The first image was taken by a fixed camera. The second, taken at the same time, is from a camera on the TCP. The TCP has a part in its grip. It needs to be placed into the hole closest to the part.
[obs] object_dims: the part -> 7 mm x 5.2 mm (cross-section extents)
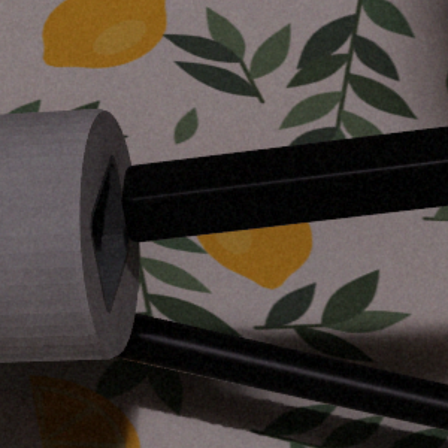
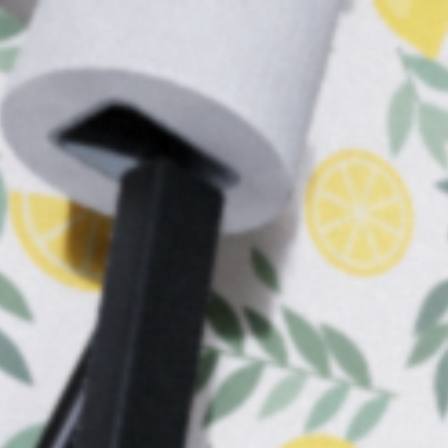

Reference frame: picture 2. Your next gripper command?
Tilt the part's tail end 7° left and 3° closer to the camera, pivoting on its leading end. Twist it 5° counterclockwise, as seen from its tail end. Shift the part 2.7 mm left. Then push it straight in.
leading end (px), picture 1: (126, 204)
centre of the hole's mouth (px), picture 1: (110, 233)
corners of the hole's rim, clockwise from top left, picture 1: (113, 156), (129, 242), (108, 311), (90, 224)
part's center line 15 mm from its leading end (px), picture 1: (288, 185)
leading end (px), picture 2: (174, 178)
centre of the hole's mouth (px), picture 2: (143, 156)
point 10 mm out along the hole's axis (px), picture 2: (110, 257)
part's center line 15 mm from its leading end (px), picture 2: (146, 347)
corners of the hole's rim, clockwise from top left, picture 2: (49, 139), (119, 99), (239, 177), (163, 207)
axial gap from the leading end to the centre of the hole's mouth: 1.3 mm
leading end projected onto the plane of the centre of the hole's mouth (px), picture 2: (178, 165)
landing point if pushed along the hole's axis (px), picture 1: (111, 205)
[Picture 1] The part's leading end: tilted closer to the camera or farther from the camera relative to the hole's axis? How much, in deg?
6° closer
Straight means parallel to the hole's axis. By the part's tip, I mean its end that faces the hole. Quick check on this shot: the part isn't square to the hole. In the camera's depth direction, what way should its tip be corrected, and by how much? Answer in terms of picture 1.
Away from the camera, 6°
